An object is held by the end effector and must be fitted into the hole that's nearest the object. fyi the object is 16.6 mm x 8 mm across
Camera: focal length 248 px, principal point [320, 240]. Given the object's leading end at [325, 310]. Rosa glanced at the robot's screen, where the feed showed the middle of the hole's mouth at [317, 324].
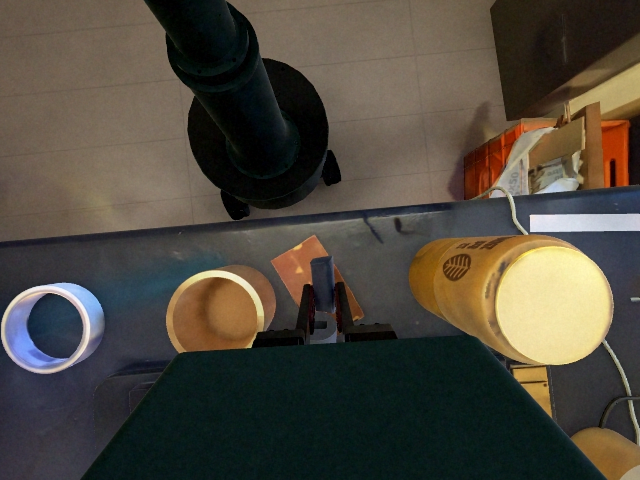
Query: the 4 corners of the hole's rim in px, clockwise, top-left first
[307, 321], [327, 321], [327, 328], [306, 328]

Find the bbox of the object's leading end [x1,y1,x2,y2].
[314, 305, 336, 315]

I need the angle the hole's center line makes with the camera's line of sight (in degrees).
45°

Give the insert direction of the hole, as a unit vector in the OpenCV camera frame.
[0.00, 0.90, 0.44]

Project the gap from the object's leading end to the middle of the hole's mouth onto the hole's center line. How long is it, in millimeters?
21.4 mm

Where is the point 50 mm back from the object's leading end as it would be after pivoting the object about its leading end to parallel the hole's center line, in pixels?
[326, 258]

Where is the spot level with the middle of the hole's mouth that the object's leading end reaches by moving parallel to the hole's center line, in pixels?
[325, 329]

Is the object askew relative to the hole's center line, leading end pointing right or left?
right

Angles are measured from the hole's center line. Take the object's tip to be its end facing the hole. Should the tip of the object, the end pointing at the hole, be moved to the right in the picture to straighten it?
No

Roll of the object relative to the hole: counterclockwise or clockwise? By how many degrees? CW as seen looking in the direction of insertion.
clockwise, 19°

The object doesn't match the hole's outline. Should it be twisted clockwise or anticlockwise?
anticlockwise

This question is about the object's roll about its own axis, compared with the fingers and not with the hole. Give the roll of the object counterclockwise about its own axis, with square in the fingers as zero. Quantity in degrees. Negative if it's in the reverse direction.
-19

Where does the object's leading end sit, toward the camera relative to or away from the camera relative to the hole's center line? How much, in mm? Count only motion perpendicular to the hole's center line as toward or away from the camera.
toward, 4.7 mm

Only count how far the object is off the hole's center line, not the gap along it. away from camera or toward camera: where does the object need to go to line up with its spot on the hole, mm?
away from camera, 4.7 mm
